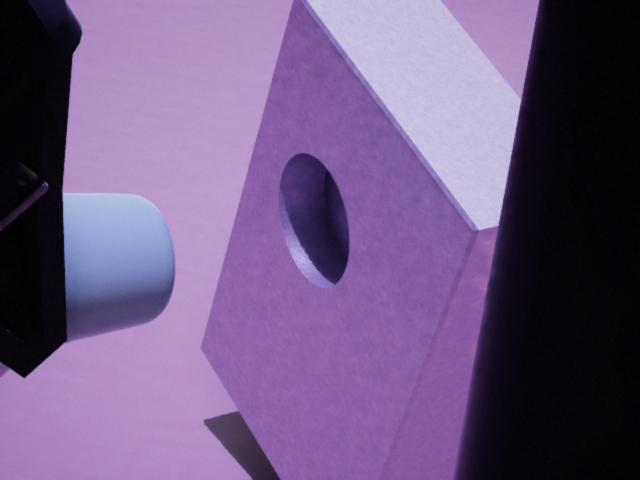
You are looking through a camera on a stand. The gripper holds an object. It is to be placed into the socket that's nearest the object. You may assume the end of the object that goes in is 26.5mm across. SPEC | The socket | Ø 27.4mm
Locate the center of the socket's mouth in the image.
(313,220)
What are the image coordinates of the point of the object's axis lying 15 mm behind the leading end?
(75,265)
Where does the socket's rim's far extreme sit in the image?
(282,227)
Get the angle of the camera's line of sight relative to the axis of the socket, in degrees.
62°
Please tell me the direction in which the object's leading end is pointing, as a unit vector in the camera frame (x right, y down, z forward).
[0.80, -0.09, 0.59]
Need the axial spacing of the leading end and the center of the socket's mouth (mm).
38 mm
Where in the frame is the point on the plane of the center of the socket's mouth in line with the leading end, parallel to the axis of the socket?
(314,221)
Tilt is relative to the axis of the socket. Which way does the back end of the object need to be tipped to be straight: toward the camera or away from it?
The back end needs to be tipped away from the camera.
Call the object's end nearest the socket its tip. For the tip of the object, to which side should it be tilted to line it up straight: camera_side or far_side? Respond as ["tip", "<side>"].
["tip", "camera_side"]
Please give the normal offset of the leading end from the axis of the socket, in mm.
0 mm
